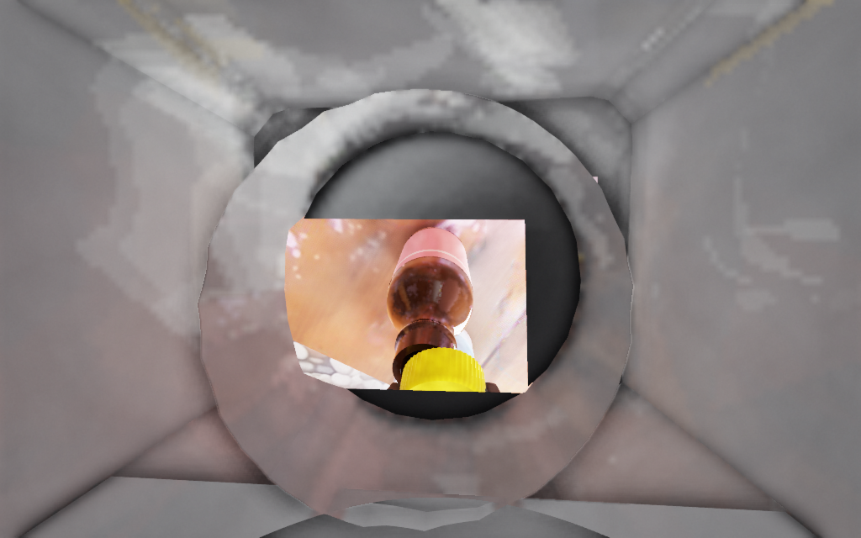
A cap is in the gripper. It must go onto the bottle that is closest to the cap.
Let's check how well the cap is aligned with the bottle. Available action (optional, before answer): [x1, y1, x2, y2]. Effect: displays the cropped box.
[370, 270, 540, 440]
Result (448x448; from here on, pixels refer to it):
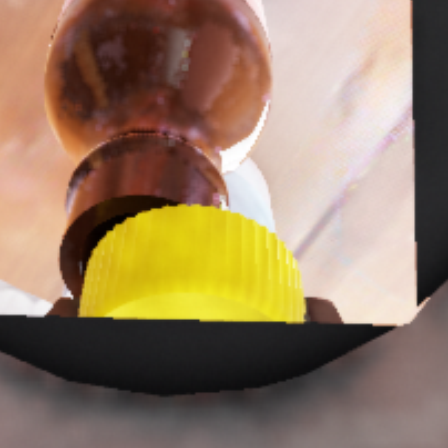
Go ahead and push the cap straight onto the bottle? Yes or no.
No. Tilt the cap's back end 6° nearer to the camera, pivoting on its leading end. Shift the cap 0.76 cm to the left. Then push it straight on.
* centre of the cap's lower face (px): [193, 285]
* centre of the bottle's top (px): [142, 264]
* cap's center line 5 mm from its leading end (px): [192, 314]
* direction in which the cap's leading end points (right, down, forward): [0.06, -0.47, 0.88]
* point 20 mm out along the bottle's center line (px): [132, 373]
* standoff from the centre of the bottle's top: 0.44 cm
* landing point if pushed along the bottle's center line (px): [193, 265]
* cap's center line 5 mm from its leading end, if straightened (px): [193, 311]
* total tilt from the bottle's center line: 6°
